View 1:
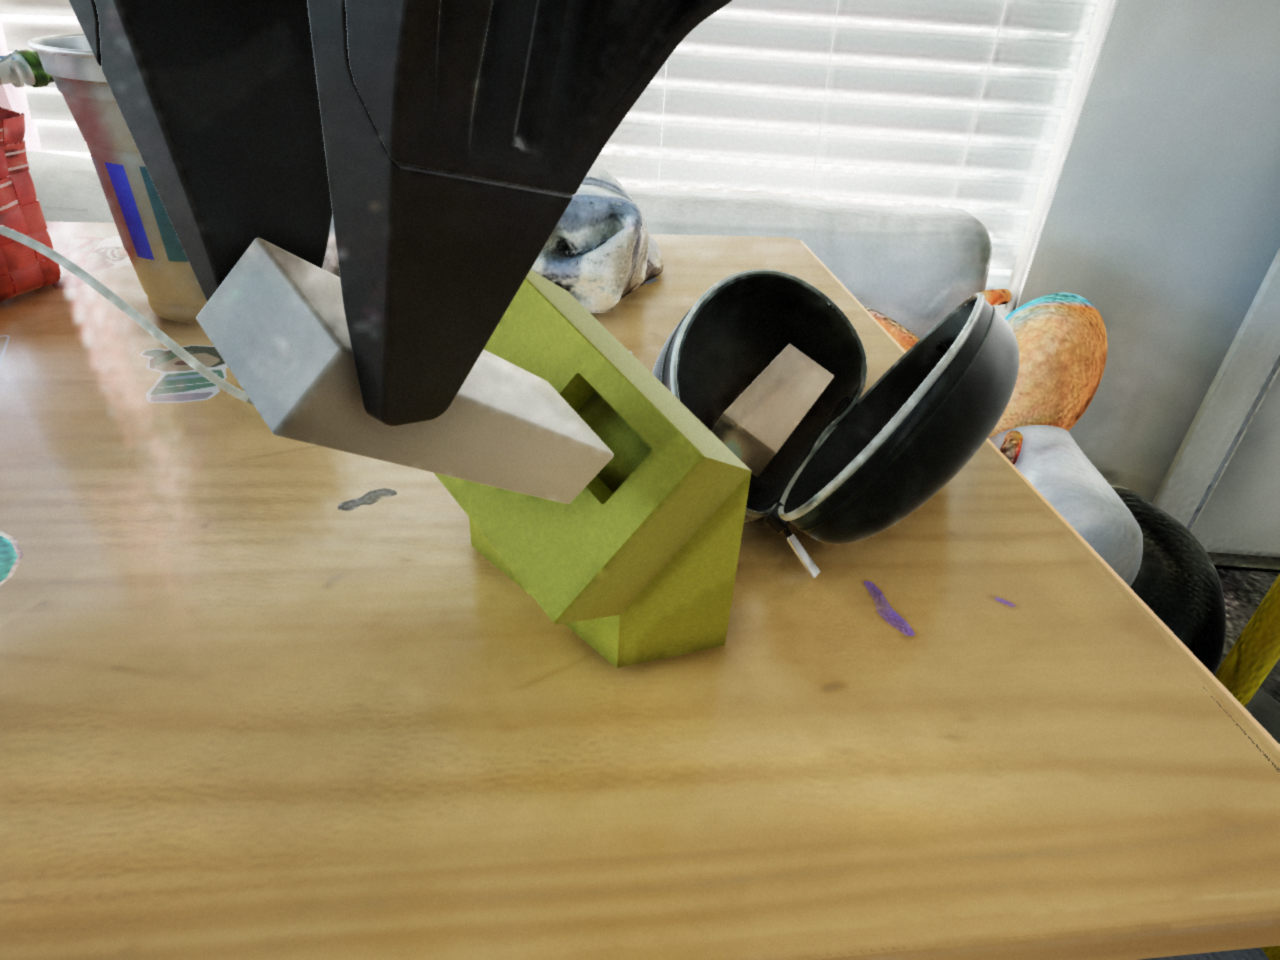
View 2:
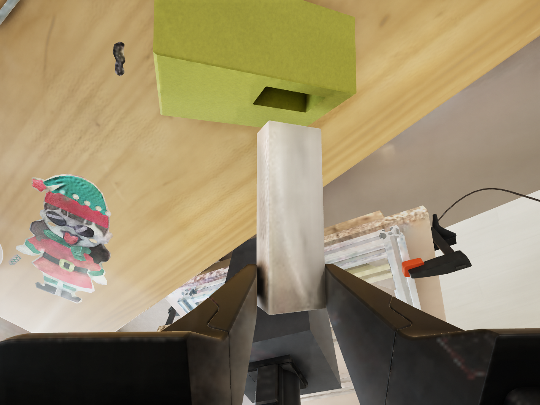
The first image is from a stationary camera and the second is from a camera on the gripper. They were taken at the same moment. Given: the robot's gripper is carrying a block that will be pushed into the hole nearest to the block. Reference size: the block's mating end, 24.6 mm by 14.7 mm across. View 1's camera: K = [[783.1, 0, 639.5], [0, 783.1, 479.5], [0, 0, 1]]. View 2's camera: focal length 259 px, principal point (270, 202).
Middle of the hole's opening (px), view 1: (590, 437)
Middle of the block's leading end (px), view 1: (558, 441)
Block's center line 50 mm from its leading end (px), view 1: (396, 382)
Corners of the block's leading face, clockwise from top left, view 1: (547, 379), (616, 455), (569, 506), (504, 429)
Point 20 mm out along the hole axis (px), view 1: (541, 424)
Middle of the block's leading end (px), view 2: (288, 130)
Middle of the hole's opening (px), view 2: (288, 100)
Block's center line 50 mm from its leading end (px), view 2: (289, 245)
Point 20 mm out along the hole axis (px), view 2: (288, 146)
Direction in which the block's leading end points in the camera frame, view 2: [0.00, -0.99, 0.12]
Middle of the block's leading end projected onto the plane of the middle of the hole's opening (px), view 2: (288, 103)
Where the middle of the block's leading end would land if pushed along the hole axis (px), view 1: (586, 448)

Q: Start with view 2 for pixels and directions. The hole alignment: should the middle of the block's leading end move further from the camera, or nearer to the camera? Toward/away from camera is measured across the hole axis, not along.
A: Nearer

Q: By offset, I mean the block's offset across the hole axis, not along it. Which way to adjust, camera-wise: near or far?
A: Near.

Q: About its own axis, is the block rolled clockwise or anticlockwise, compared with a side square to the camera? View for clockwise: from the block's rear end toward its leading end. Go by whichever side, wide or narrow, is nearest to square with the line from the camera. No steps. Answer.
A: Clockwise

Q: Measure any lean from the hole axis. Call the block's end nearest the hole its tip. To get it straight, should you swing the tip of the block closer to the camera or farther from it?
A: closer

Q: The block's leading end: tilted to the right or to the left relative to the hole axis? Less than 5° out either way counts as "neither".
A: neither

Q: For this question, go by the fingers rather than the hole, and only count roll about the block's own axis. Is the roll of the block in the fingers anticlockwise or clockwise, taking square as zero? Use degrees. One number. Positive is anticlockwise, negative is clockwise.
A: -20
